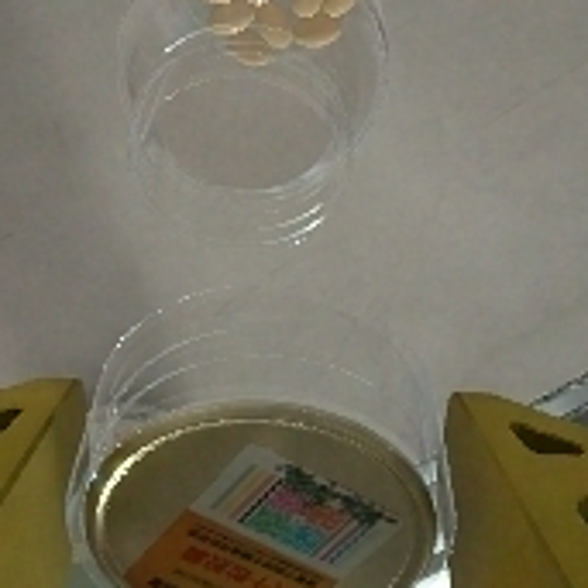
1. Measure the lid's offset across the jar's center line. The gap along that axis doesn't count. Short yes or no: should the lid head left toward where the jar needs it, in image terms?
Yes
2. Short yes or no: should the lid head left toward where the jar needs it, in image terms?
Yes
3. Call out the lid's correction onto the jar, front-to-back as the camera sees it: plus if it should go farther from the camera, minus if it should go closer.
-9.1 mm
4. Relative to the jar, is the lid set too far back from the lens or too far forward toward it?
Too far back from the lens, 9.1 mm.
